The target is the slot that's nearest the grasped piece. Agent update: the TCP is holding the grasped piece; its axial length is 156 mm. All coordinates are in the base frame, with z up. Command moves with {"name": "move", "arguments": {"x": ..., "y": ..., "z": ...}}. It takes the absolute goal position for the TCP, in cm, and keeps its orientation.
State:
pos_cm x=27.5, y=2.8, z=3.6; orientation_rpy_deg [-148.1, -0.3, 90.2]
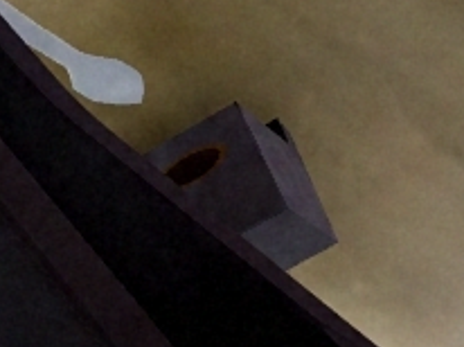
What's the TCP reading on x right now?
27.5 cm
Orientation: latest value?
[-148.1, -0.3, 90.2]
